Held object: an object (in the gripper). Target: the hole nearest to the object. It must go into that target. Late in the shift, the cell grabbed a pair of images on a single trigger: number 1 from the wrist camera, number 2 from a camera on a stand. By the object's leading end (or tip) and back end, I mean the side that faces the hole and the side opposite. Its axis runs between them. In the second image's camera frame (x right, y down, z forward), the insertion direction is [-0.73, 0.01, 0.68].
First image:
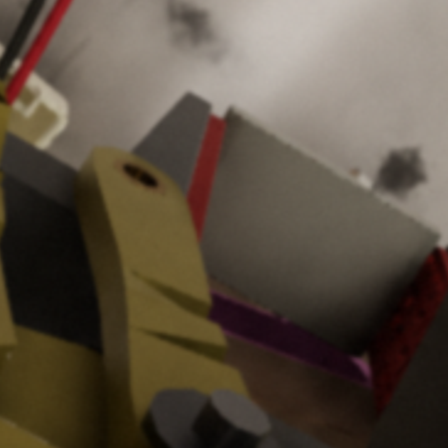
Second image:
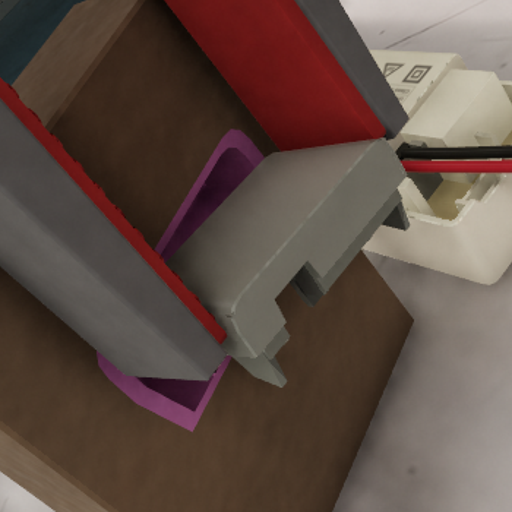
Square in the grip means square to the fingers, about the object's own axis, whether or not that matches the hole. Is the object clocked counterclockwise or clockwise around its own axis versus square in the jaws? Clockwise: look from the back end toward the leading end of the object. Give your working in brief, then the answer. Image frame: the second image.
Across its leading end, its midline runs from [203, 220] to [258, 300]
Square in the fingers, that would run from [202, 222] to [260, 298]
So it's rolled about 3° clockwise
Answer: Clockwise

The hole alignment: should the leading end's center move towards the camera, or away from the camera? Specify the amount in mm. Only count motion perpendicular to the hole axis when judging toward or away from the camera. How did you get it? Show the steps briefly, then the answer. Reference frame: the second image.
The second image: leading end at [231, 261], hole at [210, 277]
The first image: leading end at [259, 289], hole at [245, 321]
Let g be the gap along the axis, d the offset away from the second image's camera, and s the offset downward in the second image
s ≈ -2.6 mm
In the second image it looks 3.6 mm out along the axis: 0.69 g + 0.72 d + 0.01 s = 3.6
In the first image it looks 5.8 mm out along the axis: 0.97 g + 0.13 d + 0.19 s = 5.8
Solving: g = 6.7 mm, d = -1.4 mm
Answer: 1.4 mm away

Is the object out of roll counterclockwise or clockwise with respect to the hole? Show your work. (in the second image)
Across its leading end, its midline runs from [203, 220] to [258, 300]
Matched to the hole, that would run from [198, 227] to [263, 293]
So it's rolled about 10° clockwise
Answer: Clockwise

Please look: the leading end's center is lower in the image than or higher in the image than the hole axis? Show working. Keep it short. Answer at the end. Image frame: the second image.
Leading end at [231, 261], hole at [210, 277]
Gap along the axis ≈ 6.7 mm
Pushed straight in, it lands at [203, 262]
Its miss has a component of 15.3 px up in the image
Scale that way ≈ 5.95 px/mm
Offset = 15.3 / 5.95 = 2.6 mm
Answer: Higher

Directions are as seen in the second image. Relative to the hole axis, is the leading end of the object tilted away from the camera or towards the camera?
Away

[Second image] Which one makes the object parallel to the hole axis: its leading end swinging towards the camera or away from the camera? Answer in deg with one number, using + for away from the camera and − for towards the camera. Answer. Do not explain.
-7

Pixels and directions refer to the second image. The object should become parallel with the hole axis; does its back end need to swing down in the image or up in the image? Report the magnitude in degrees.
1 degree up

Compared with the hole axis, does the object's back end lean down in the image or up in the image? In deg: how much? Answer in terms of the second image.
1 degree down
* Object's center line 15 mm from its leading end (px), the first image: [305, 214]
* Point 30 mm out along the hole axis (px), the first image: [320, 164]
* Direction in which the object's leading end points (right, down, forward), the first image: [-0.52, 0.83, 0.20]
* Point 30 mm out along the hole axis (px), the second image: [351, 275]
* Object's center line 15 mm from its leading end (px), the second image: [293, 261]
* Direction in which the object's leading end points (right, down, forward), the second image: [-0.64, -0.01, 0.77]
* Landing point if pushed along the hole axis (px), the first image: [242, 324]

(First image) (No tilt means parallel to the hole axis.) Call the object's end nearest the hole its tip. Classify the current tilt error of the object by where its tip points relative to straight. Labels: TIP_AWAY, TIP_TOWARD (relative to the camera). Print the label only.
TIP_AWAY

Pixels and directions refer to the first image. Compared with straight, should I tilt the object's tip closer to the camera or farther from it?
Closer to the camera.
